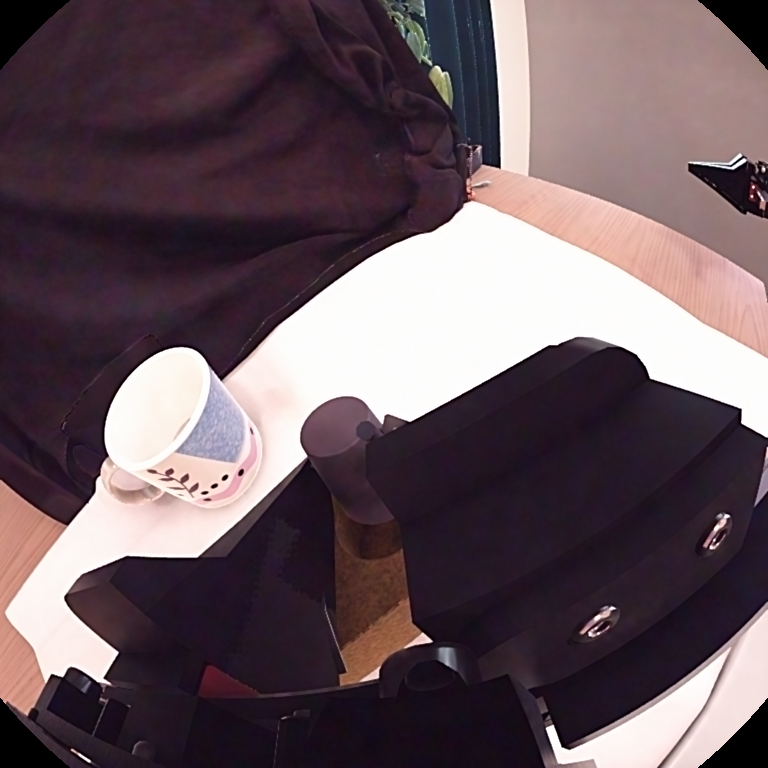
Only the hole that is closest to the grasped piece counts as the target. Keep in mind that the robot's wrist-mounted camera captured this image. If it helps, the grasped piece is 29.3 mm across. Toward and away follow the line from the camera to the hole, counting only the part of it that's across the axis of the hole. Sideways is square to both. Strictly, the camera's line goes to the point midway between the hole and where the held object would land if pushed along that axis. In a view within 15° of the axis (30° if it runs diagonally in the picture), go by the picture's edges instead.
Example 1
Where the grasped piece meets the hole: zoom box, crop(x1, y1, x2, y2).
crop(250, 350, 520, 620)
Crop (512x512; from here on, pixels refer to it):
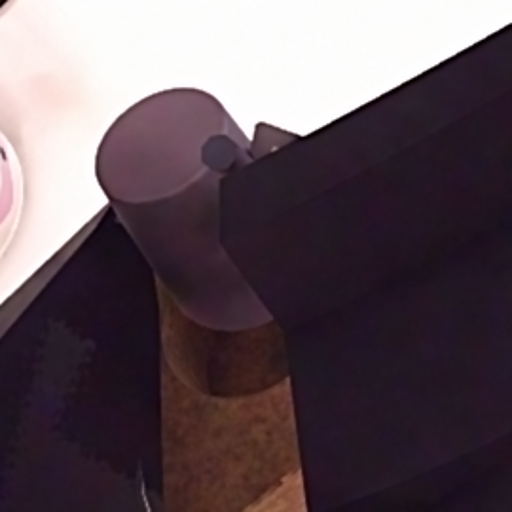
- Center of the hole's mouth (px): (241, 314)
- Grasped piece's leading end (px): (241, 257)
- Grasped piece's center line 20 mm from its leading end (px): (197, 197)
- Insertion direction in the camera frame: [0.37, 0.72, 0.58]
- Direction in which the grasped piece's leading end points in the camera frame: [0.34, 0.69, 0.64]
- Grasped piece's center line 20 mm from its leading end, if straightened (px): (193, 192)
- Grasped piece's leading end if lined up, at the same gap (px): (224, 295)
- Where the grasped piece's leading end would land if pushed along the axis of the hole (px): (257, 277)
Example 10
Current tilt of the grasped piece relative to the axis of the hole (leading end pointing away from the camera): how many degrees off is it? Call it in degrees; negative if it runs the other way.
4
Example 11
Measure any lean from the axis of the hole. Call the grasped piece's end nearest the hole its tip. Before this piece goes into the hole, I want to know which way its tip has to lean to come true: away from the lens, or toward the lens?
Toward the lens
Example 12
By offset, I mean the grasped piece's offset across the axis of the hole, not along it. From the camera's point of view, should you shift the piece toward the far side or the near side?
The near side
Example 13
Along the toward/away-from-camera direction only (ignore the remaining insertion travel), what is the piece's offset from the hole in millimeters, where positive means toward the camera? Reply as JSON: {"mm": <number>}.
{"mm": -4}
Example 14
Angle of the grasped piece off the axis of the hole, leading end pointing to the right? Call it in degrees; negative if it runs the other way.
0
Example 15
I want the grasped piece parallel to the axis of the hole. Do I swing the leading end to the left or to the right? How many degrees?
0°
